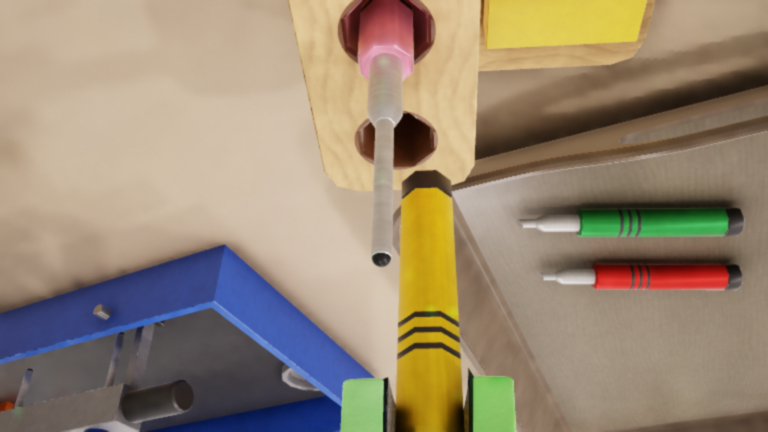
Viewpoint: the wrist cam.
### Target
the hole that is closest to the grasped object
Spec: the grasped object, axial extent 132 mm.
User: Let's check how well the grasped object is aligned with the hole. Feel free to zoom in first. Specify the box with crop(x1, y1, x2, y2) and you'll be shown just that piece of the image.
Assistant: crop(230, 0, 630, 400)
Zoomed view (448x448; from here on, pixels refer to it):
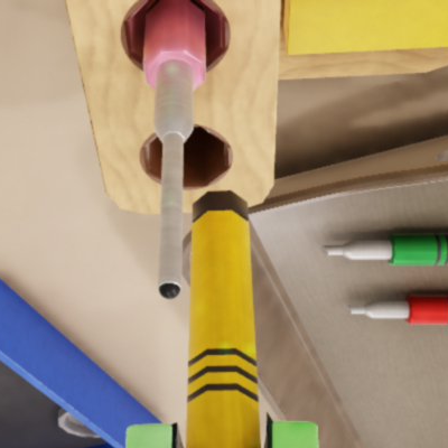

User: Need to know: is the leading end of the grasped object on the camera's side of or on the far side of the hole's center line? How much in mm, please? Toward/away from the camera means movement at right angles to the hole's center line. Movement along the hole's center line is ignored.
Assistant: 4.0 mm to the camera's side

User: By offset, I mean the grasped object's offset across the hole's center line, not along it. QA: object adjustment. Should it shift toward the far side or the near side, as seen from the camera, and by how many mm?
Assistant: Far side, 4.0 mm

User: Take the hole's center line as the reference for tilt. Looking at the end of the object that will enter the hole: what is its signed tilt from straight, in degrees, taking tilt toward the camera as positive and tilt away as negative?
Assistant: -8°

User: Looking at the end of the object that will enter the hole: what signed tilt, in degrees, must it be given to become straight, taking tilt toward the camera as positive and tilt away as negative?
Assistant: 8°

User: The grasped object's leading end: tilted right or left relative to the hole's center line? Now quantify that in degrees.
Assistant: 1° right

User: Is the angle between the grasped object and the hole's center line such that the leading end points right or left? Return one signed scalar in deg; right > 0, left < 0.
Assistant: 1

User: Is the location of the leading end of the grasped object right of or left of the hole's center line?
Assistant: Right

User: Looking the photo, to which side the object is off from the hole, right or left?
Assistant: Right
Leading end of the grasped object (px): (220, 209)
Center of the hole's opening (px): (186, 158)
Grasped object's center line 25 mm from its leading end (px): (221, 285)
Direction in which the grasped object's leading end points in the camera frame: [0.04, -0.69, 0.73]
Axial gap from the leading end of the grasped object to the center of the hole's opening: 21.2 mm
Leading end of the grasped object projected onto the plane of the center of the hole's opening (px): (218, 146)
